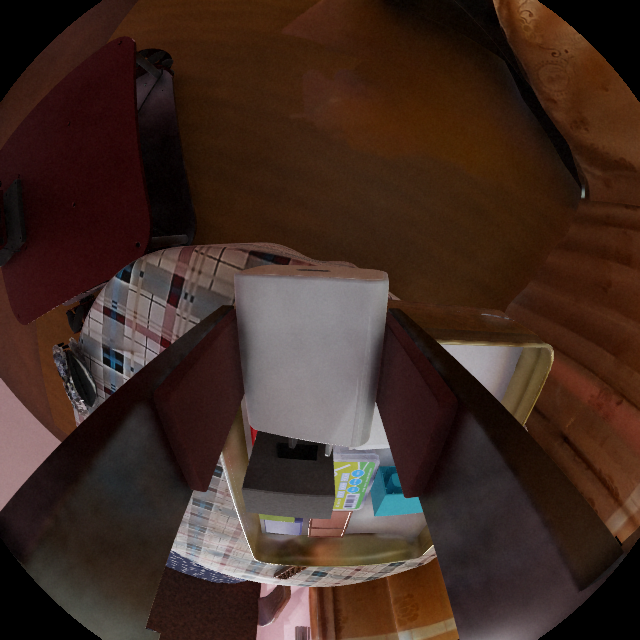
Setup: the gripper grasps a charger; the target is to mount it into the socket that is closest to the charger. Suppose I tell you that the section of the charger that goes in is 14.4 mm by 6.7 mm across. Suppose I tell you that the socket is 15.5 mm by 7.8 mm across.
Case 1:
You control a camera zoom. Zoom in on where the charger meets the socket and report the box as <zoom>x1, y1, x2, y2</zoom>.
<zoom>220, 290, 420, 490</zoom>
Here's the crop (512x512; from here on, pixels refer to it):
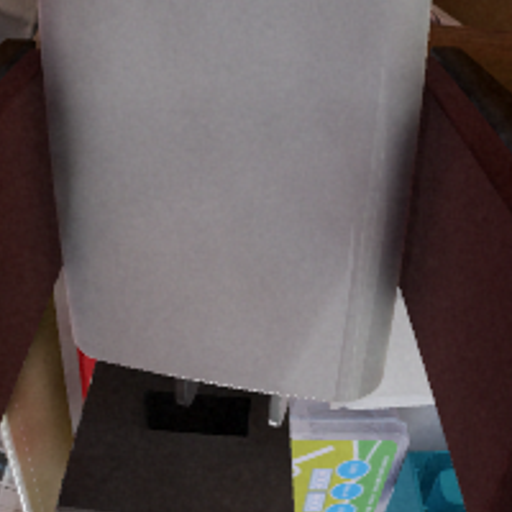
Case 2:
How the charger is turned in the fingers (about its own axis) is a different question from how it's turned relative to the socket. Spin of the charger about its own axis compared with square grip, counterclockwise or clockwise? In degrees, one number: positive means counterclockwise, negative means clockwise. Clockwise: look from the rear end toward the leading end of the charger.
-15
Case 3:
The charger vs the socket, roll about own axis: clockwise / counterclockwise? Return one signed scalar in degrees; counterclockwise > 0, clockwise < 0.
-15
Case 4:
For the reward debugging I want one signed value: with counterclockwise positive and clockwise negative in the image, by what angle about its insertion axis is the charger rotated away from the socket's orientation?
-15°
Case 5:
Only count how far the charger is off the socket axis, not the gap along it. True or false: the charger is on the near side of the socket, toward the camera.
True
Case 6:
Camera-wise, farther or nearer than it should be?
Nearer
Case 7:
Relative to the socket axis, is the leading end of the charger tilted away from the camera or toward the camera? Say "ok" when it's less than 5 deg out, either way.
ok
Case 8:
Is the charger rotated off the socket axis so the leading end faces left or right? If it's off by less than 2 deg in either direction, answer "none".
right
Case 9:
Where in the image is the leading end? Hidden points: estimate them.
(232,410)
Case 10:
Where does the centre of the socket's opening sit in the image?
(195,413)
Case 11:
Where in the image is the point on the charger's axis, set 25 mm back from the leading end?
(233,260)
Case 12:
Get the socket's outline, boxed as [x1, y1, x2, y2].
[136, 389, 250, 437]
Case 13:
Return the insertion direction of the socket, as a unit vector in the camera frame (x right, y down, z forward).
[-0.07, 0.94, 0.32]
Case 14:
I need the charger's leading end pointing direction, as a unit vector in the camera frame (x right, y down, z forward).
[-0.02, 0.95, 0.31]
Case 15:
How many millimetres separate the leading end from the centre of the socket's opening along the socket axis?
3.2 mm
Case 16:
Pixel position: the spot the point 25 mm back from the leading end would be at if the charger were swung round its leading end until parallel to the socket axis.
(244,262)
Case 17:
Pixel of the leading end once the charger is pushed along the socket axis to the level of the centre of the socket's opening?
(231,425)
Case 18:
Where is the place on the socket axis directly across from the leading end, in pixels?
(195,398)
